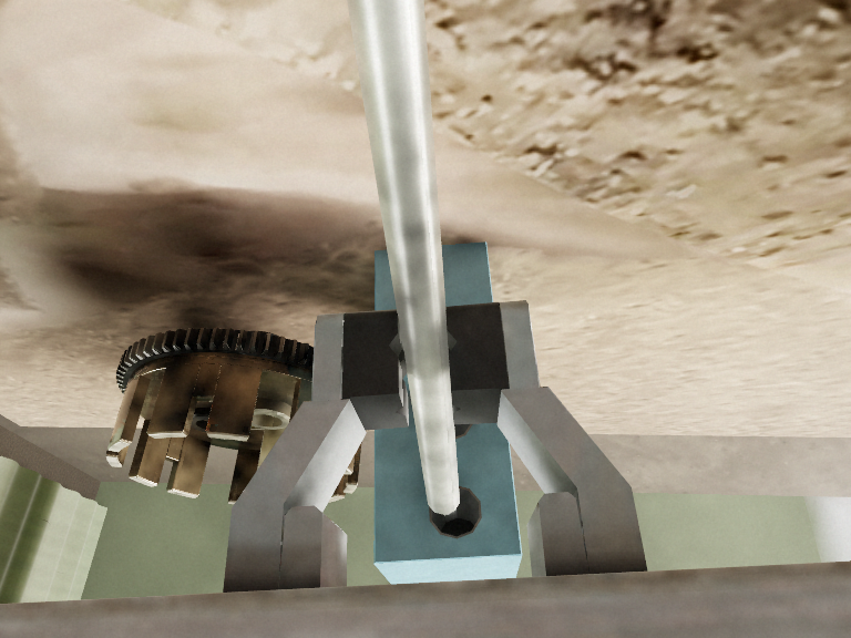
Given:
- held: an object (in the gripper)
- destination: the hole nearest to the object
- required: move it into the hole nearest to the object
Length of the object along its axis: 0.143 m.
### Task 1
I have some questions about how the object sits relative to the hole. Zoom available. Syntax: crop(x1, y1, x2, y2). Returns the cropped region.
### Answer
crop(370, 420, 520, 570)
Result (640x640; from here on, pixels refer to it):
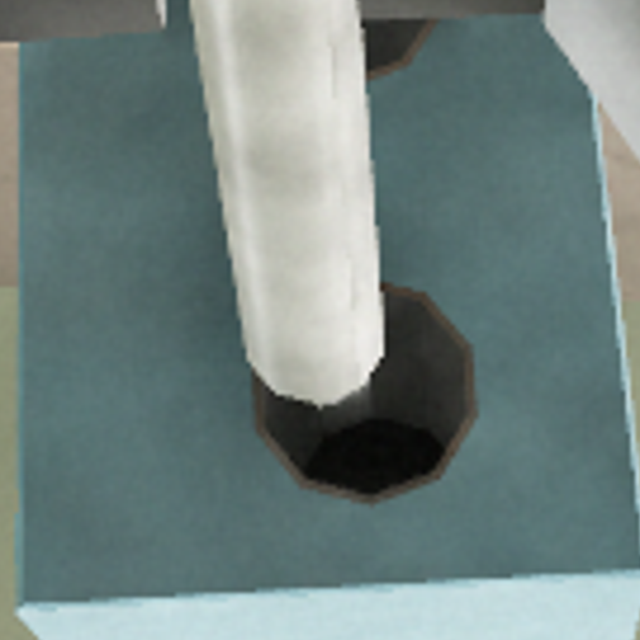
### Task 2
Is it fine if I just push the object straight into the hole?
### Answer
No. Swing the object's rear end 10.1 degrees down in the image, pivoting on its leading end. Shift the object 2.5 mm right. Then push it straight in.
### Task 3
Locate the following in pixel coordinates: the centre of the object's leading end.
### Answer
[314, 336]
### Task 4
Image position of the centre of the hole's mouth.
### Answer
[363, 388]
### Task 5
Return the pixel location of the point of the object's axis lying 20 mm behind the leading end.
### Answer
[297, 184]
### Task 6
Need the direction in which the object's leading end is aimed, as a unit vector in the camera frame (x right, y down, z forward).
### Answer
[0.07, 0.66, 0.75]
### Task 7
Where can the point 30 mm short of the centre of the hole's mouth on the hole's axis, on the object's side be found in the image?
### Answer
[344, 261]
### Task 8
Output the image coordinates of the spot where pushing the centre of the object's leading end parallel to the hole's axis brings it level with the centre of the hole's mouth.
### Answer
[327, 397]
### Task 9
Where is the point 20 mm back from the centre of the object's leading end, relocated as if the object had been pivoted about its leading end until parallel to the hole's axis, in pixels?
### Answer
[296, 242]
